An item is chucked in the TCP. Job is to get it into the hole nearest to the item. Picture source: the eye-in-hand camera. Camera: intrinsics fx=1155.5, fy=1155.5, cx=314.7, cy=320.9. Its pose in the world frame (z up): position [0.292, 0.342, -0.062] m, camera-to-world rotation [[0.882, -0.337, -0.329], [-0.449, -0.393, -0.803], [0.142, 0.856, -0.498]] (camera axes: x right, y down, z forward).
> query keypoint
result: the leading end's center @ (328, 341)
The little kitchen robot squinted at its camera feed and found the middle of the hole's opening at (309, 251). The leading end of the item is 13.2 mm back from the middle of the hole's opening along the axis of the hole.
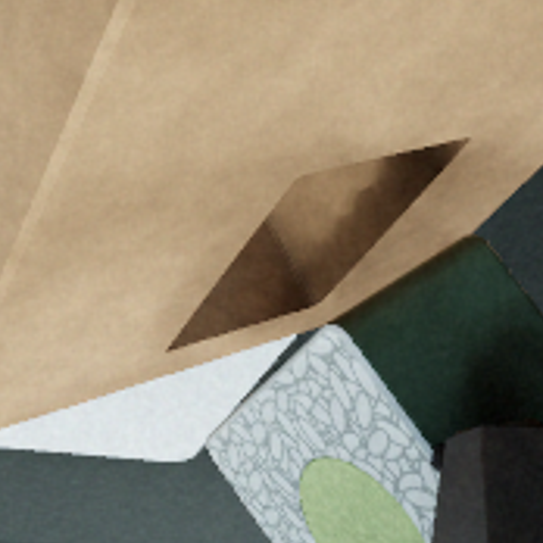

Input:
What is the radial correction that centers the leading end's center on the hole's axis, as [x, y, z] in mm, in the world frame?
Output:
[-0.6, -10.9, -3.9]
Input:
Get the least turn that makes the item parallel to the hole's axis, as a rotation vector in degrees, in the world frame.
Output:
[-10, -6, 0]
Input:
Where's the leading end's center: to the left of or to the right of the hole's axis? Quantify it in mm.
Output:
3 mm left
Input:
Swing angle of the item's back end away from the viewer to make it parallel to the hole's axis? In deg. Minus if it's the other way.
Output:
-9
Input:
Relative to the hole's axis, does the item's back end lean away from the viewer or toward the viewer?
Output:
away
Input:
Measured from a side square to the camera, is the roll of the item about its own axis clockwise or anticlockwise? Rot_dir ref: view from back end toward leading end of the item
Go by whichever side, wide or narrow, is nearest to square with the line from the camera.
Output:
clockwise
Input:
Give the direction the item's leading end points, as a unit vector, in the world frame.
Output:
[-0.27, 0.50, -0.82]
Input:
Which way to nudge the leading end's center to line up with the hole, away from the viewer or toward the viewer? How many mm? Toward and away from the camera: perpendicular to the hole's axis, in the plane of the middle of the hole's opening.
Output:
11 mm away
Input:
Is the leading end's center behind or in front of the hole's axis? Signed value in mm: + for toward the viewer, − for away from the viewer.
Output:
11
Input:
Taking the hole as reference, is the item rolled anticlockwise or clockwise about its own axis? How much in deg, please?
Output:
4 degrees anticlockwise
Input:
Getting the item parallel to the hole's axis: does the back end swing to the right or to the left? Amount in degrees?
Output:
8 degrees left
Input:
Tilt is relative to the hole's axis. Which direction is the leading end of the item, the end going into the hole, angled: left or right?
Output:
left
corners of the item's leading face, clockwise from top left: (199, 442), (329, 318), (479, 222), (328, 357)
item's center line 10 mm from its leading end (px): (384, 418)
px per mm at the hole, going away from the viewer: 2.5
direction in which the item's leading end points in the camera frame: [-0.58, -0.81, 0.10]
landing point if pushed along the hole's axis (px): (273, 235)
